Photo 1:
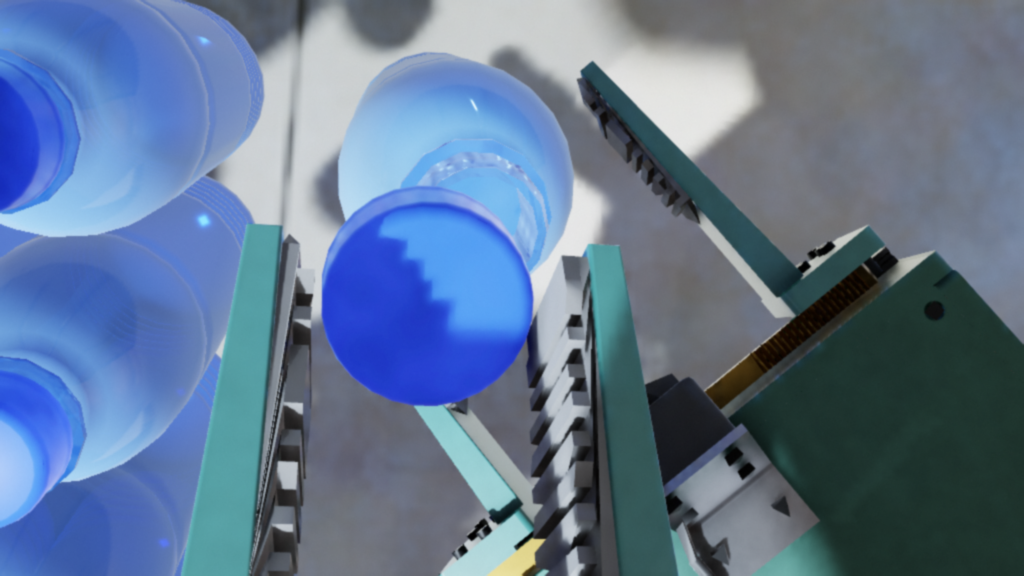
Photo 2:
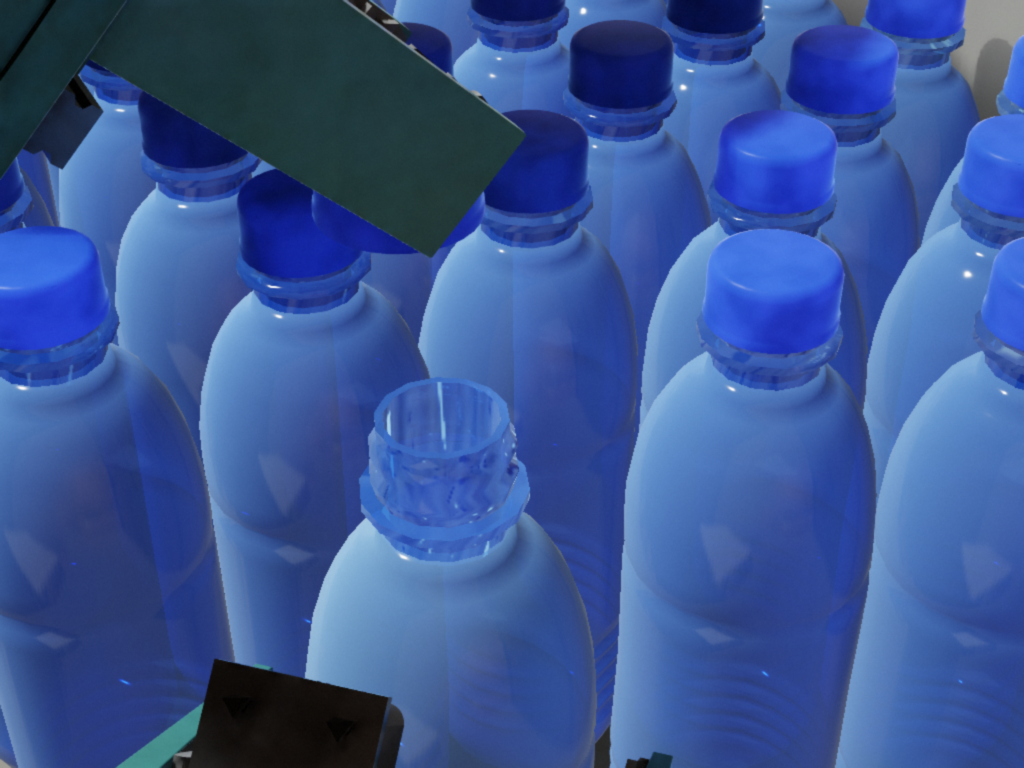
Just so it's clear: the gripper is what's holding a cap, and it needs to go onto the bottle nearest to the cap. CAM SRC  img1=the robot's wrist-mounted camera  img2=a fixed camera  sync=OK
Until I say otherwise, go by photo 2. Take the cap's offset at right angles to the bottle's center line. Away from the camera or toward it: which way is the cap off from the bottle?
away
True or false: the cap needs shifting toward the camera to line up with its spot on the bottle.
True
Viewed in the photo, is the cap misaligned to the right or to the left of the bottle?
Left
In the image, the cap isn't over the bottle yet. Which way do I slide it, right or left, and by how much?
Right, 6 mm
